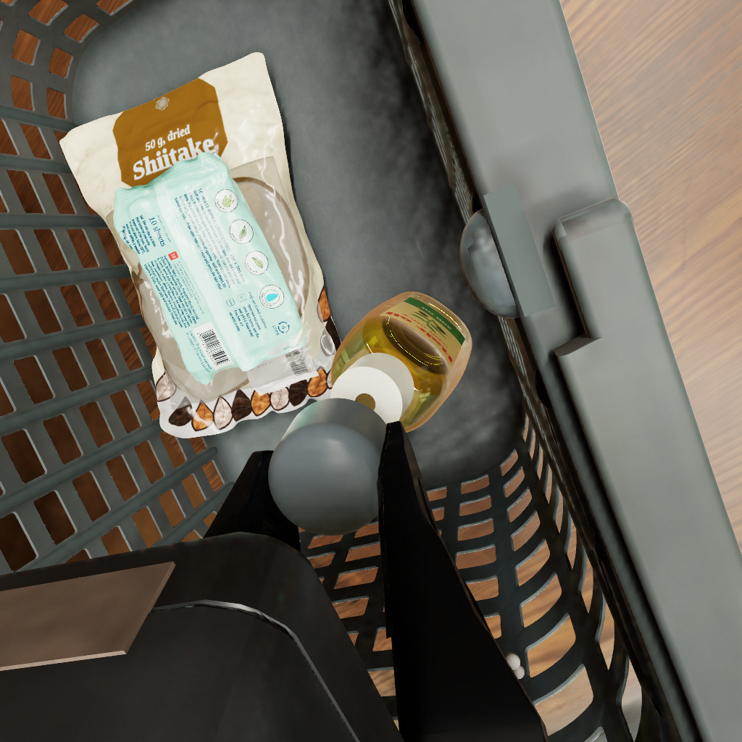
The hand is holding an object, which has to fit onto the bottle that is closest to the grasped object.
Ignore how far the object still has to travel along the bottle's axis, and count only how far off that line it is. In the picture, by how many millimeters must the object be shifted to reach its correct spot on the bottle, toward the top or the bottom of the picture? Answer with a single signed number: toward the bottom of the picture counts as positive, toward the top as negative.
-4.3 mm
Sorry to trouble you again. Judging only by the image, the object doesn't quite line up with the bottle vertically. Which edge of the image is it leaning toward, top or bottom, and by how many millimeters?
Bottom, 4.3 mm
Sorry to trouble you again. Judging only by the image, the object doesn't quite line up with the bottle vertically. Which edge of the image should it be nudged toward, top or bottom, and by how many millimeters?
Top, 4.3 mm
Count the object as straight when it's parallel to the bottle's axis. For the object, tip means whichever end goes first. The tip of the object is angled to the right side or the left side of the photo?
It is angled to the left side.
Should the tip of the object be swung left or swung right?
It should be swung right.
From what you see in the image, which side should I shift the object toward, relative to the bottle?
The left
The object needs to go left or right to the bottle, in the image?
Left
